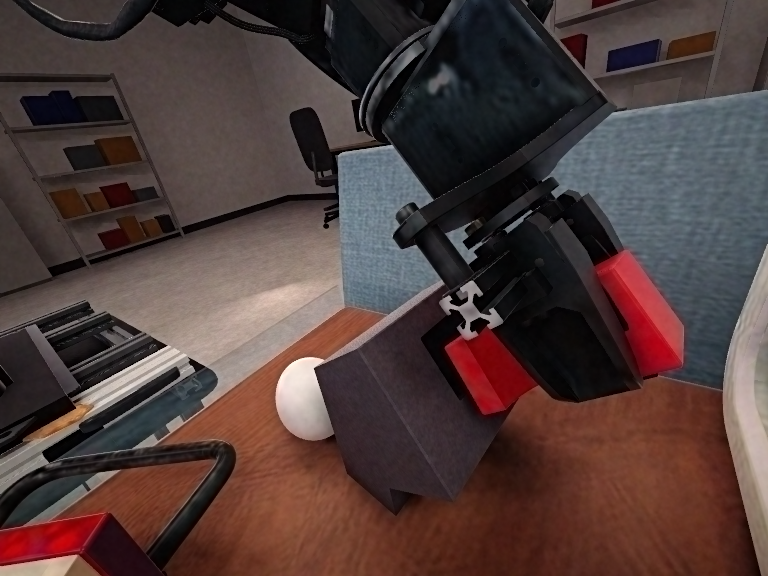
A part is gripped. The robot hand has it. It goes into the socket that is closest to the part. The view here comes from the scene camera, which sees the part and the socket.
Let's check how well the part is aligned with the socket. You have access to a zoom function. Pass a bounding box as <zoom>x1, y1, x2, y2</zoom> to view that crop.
<zoom>320, 186, 710, 576</zoom>
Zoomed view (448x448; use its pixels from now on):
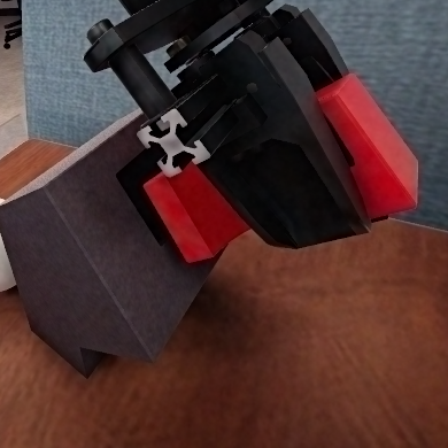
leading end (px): (184, 205)
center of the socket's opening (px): (160, 187)
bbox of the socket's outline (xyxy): [114, 135, 200, 247]
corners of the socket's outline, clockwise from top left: (114, 175), (160, 135), (200, 198), (161, 247)
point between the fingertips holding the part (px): (345, 203)
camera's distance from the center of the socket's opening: 13.9 cm
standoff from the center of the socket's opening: 5.7 mm
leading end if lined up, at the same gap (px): (172, 184)
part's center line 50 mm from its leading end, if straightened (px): (342, 170)
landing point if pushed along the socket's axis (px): (171, 208)
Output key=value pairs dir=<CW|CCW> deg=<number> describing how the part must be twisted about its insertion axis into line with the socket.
dir=CCW deg=7.9
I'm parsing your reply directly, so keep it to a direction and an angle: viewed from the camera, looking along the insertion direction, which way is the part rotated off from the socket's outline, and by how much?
clockwise 7.9°
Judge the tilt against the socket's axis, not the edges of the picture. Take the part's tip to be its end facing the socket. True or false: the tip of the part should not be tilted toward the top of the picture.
False
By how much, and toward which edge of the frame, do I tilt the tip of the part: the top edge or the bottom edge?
6.3° toward the top edge
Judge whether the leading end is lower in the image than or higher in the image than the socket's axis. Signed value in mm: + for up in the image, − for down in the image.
-7.9
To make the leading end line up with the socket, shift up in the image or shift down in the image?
up
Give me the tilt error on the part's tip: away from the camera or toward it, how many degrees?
Toward the camera, 4.8°
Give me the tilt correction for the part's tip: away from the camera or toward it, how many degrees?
Away from the camera, 4.8°
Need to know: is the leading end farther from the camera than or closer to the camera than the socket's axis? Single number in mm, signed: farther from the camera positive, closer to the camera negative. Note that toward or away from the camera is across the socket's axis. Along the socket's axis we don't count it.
+2.4
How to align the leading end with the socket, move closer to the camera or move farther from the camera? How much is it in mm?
closer, 2.4 mm
